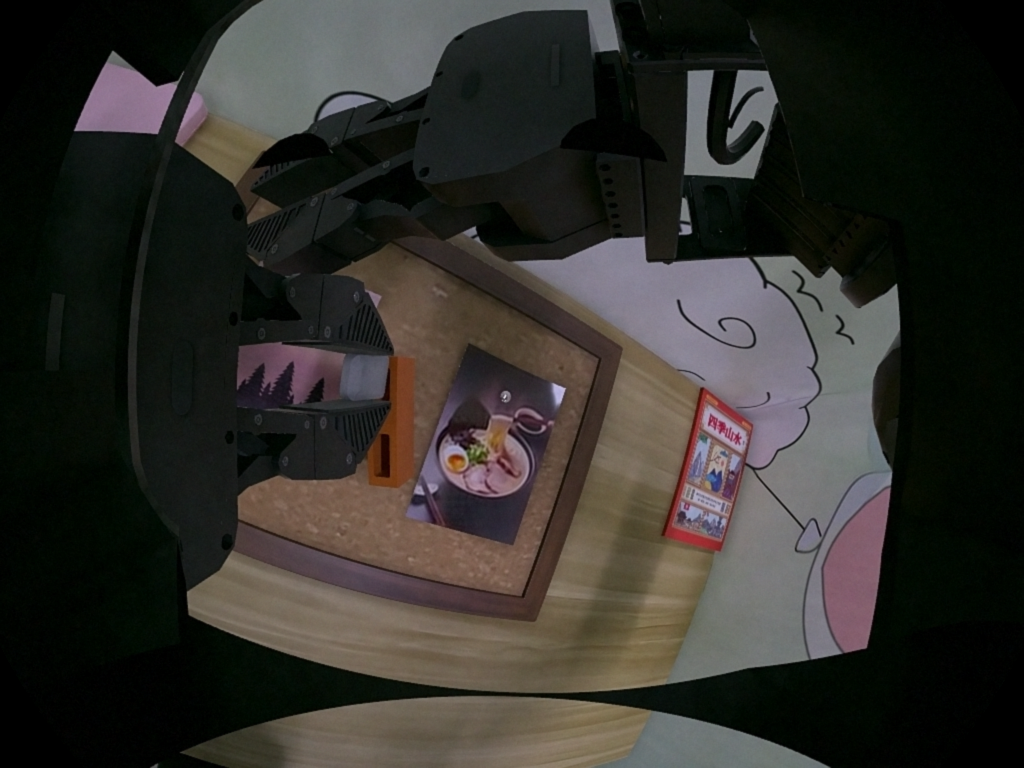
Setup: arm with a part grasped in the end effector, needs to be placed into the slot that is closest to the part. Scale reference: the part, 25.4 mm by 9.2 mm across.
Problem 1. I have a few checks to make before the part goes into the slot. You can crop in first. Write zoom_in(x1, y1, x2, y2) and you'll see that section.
zoom_in(290, 290, 430, 430)
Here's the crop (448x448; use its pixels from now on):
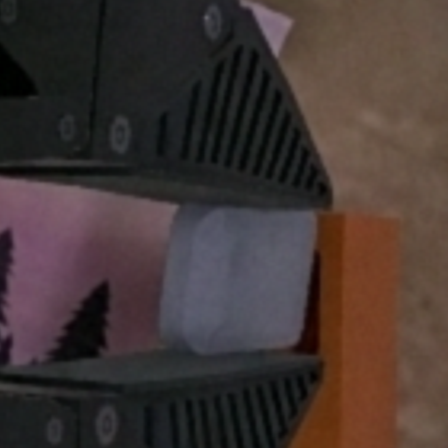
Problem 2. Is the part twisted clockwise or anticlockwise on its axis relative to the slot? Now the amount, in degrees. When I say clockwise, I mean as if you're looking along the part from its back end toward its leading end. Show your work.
Across its leading end, its midline runs from (280,337) to (298,212)
Matched to the slot, that would run from (288,338) to (290,211)
So it's rolled about 8° clockwise
Answer: 8 deg clockwise
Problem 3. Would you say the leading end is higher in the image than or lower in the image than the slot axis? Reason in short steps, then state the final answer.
Leading end at (289,275), slot at (292,322)
Gap along the axis ≈ 0.2 mm
Pushed straight in, it lands at (289,275)
Its miss has a component of 46.9 px toward the top of the picture
Scale that way ≈ 5.35 px/mm
Offset = 46.9 / 5.35 = 8.8 mm
Answer: Higher
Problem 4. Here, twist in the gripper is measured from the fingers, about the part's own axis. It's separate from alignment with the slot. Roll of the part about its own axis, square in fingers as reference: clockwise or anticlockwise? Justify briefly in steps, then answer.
Across its leading end, its midline runs from (280,337) to (298,212)
Square in the fingers, that would run from (287,338) to (291,211)
So it's rolled about 7° clockwise
Answer: Clockwise
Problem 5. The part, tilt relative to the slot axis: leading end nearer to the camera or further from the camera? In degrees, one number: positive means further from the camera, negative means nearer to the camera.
+1
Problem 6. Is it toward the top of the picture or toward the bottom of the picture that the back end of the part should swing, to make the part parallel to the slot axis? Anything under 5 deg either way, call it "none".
none
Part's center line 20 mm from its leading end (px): (245,277)
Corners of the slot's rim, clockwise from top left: (267,248), (320,250), (318,395), (265,392)
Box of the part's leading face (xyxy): [258, 208, 320, 341]
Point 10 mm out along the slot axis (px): (270,324)
